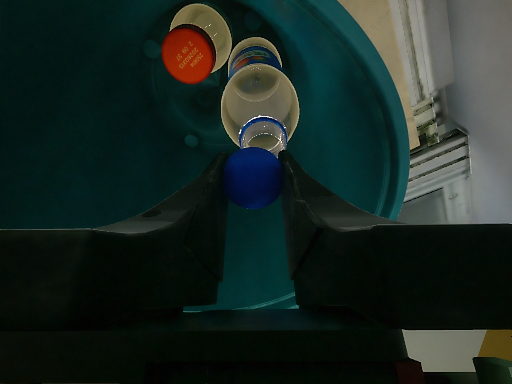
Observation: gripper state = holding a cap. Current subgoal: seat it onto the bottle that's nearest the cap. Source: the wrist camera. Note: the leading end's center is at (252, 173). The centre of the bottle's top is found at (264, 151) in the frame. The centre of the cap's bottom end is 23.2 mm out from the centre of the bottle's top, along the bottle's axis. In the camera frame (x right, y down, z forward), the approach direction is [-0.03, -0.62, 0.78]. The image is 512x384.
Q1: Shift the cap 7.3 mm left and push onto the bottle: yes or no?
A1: No. That move goes the wrong way. Tilt the cap's rear end 4° to the far side, pivoting on its leading end. Shift the cap 7.3 mm right. Then guide it straight on.
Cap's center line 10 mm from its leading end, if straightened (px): (253, 184)
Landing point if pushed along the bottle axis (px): (252, 151)
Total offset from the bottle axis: 7.3 mm
